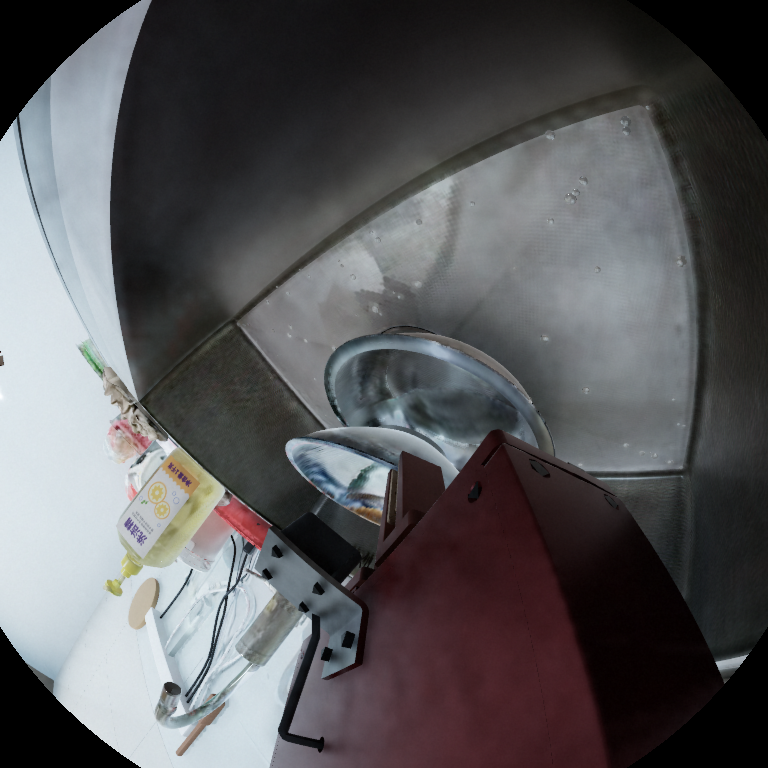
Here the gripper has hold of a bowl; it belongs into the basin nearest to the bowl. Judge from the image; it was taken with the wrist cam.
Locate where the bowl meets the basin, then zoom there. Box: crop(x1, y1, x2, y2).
crop(220, 140, 670, 590)
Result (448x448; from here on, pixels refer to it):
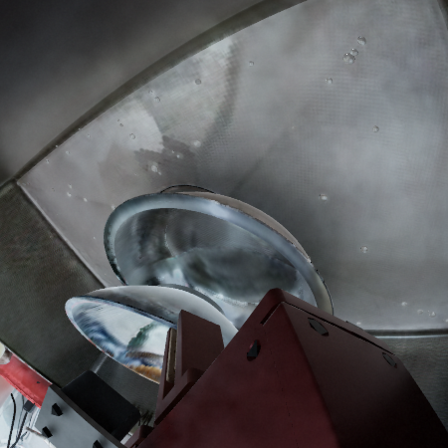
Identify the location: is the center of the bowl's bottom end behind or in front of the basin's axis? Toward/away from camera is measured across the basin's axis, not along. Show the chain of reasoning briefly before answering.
Leading end at (188, 307), basin at (207, 297)
Gap along the axis ≈ 23.1 mm
Pushed straight in, it lands at (200, 287)
Its miss has a component of 5.7 px toward the viewer
Scale that way ≈ 0.57 px/mm
Offset = 5.7 / 0.57 = 10.0 mm
Answer: In front
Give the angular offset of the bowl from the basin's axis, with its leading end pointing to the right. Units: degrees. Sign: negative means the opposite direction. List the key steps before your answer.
Leading end at (188, 307)
50 mm back along its center line: (163, 360)
If it were straight, that would be at (158, 357)
The difference has a component of 5.2 px to the right
At about 1.3 px/mm, that's 5.2 / 1.3 = 4.0 mm
Its tail end leans asin(4.0 / 50) = 5° that way, so its leading end points to the left
Answer: -5
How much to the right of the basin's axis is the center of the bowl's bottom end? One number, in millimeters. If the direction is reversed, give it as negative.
-9.9
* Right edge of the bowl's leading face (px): (223, 323)
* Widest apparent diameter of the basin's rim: 222 px
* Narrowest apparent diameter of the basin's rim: 119 px
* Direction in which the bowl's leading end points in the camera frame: [0.41, -0.72, 0.56]
